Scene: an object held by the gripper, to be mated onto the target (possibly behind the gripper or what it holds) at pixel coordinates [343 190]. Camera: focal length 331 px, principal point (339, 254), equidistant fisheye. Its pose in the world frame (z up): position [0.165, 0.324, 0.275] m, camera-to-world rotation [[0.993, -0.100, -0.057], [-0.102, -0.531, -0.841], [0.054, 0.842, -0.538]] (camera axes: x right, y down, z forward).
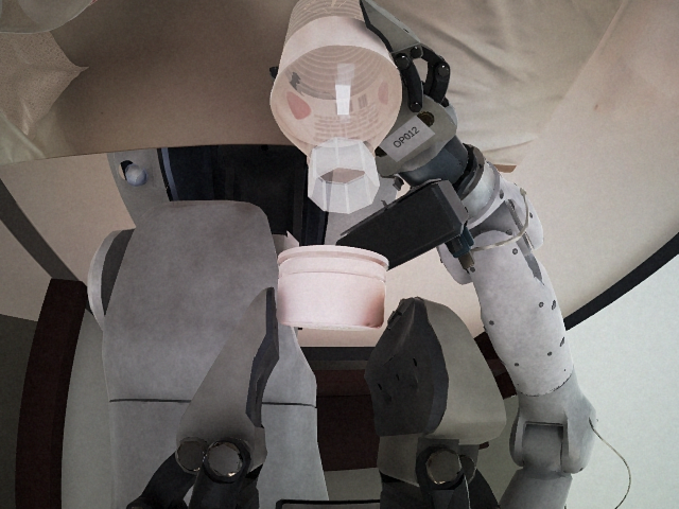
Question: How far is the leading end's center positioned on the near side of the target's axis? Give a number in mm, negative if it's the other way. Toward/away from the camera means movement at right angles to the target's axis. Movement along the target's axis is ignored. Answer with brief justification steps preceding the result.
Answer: Leading end at (333, 262), target at (343, 190)
Gap along the axis ≈ 33.9 mm
Pushed straight on, it lands at (329, 182)
Its miss has a component of 9.2 px to the near side
Scale that way ≈ 1.87 px/mm
Offset = 9.2 / 1.87 = 4.9 mm
=> +4.9
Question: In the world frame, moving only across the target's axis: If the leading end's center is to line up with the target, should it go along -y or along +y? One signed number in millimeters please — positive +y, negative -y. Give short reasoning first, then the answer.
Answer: Move right ≈ 5.1 mm, along [1.00, -0.06, 0.00]
Move to the far side ≈ 4.9 mm, along [-0.06, -1.00, 0.00]
y: 5.1 × -0.06 + 4.9 × -1.0 = -5.2 mm
=> -5.2
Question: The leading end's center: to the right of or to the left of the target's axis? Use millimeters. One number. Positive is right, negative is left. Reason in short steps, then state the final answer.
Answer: Leading end at (333, 262), target at (343, 190)
Gap along the axis ≈ 33.9 mm
Pushed straight on, it lands at (329, 182)
Its miss has a component of 13.8 px left
Scale that way ≈ 2.7 px/mm
Offset = 13.8 / 2.7 = 5.1 mm
=> -5.1
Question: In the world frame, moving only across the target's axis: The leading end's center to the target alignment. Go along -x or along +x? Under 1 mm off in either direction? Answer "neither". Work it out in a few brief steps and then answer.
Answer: Move right ≈ 5.1 mm, along [1.00, -0.06, 0.00]
Move to the far side ≈ 4.9 mm, along [-0.06, -1.00, 0.00]
x: 5.1 × 1.0 + 4.9 × -0.06 = 4.8 mm
=> +x
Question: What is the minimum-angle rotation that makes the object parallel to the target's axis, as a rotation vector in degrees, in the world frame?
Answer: [-16, 7, 0]
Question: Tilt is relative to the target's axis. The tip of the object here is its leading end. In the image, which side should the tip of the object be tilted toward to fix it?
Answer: Left
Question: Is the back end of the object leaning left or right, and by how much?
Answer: Left, 6°
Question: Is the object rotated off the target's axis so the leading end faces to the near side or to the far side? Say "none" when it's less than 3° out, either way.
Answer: Near side
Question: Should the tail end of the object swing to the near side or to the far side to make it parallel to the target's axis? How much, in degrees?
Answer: Near side, 16°
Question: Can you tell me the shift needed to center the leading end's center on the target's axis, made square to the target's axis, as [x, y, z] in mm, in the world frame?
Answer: [4.8, -5.2, 0.0]
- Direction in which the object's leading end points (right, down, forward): [0.05, -0.96, 0.28]
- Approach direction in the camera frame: [-0.05, -0.84, 0.54]
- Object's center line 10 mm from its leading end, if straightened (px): (334, 291)
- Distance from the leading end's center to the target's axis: 7.1 mm
